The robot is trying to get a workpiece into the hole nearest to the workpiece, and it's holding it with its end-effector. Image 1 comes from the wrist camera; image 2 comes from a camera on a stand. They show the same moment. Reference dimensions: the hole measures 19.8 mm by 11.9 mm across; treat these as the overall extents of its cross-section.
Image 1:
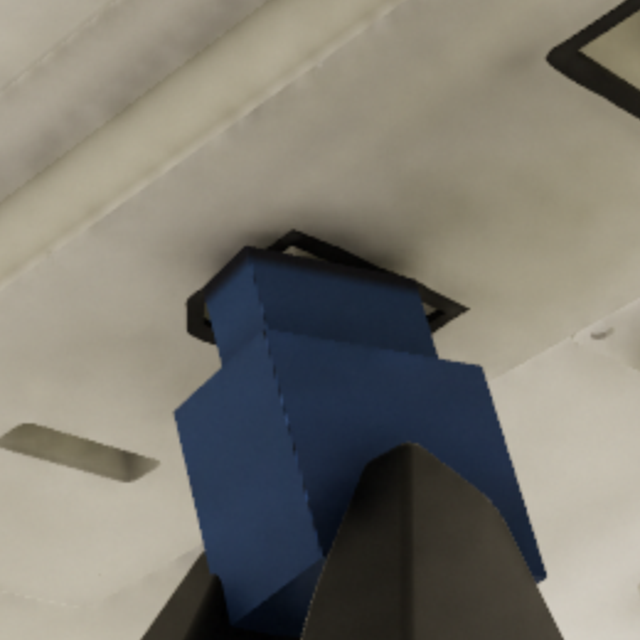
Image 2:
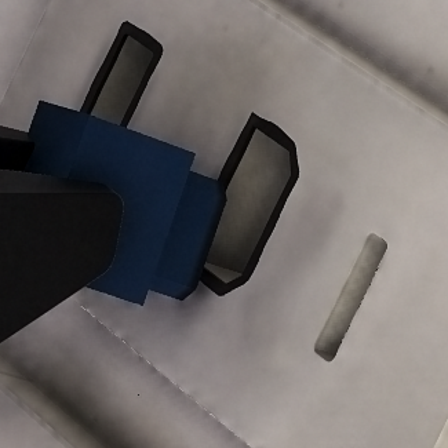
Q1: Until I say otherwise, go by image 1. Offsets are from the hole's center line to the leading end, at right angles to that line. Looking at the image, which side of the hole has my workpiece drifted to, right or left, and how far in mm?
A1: Left, 1 mm
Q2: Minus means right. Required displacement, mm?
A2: -1 mm
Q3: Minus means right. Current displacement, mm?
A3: 1 mm
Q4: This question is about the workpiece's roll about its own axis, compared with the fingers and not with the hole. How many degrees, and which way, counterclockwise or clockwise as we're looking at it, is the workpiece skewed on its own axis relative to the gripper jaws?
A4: 13 degrees counterclockwise
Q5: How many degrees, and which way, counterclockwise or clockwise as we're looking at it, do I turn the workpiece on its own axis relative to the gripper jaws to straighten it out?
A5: 13 degrees clockwise
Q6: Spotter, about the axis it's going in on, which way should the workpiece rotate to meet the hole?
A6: Clockwise
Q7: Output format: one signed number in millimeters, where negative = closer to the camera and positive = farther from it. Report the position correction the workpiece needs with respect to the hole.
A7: 8
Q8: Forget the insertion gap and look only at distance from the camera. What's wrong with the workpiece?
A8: Too close to the camera.
